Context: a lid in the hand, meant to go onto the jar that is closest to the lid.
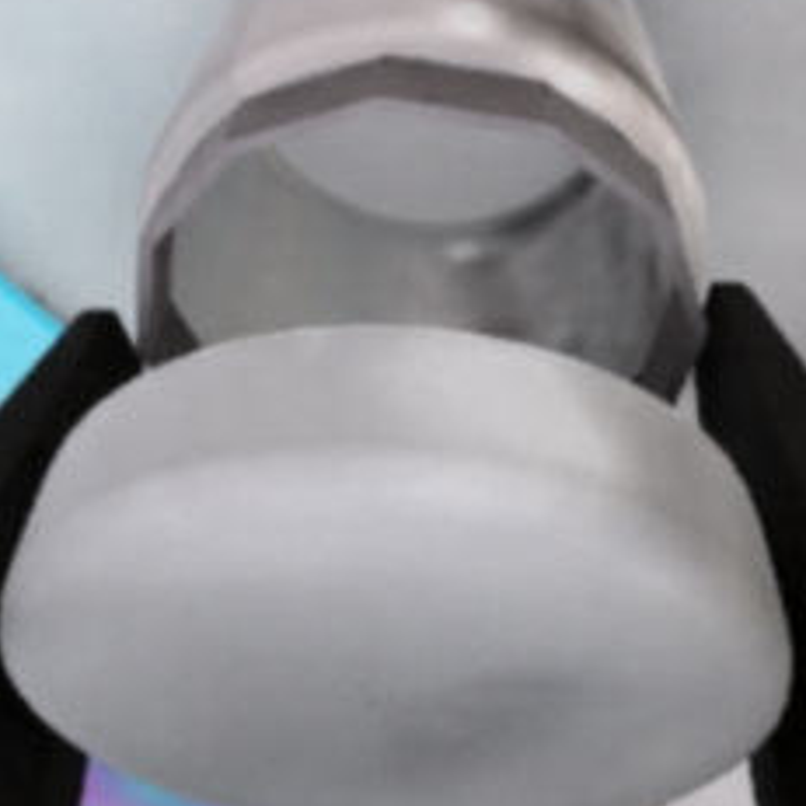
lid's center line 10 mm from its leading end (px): [389, 691]

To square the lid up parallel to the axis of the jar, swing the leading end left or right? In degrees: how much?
right, 1°

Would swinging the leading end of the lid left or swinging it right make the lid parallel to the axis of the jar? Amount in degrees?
right, 1°

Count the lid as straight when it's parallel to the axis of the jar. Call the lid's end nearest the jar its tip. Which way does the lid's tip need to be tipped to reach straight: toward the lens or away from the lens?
Away from the lens, by 4°.

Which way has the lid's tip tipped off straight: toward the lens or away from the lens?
Toward the lens, by 4°.

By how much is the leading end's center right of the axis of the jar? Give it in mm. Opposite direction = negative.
-0.2

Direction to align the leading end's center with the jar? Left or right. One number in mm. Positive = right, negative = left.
0.2
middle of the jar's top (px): [414, 341]
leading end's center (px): [397, 562]
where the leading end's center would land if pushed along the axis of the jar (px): [407, 418]
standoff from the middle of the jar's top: 14.9 mm

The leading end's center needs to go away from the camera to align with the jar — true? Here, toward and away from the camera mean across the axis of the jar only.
no

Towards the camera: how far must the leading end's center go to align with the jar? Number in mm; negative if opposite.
10.8
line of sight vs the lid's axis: 62°
